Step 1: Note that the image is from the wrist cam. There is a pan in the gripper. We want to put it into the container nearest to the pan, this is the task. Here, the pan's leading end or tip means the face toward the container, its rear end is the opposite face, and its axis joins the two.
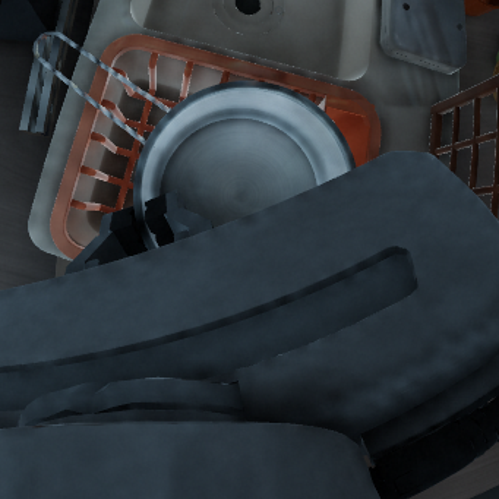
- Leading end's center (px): (240, 195)
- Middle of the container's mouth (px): (228, 175)
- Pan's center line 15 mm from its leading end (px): (246, 193)
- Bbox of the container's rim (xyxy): [57, 39, 374, 303]
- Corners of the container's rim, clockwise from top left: (118, 39), (374, 105), (339, 303), (57, 241)
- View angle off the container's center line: 9 degrees
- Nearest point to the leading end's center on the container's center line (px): (230, 174)
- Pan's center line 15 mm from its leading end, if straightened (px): (246, 195)
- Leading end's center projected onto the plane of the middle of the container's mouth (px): (238, 196)
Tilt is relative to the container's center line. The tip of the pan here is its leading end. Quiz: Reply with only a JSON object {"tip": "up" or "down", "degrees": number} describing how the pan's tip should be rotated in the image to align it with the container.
{"tip": "up", "degrees": 3}
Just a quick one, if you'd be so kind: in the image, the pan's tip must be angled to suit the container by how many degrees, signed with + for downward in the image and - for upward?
-3°
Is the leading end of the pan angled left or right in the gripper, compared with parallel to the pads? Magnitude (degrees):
10 degrees left
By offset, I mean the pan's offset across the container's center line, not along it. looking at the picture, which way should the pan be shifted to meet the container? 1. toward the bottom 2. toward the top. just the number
2
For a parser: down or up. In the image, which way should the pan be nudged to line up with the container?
up
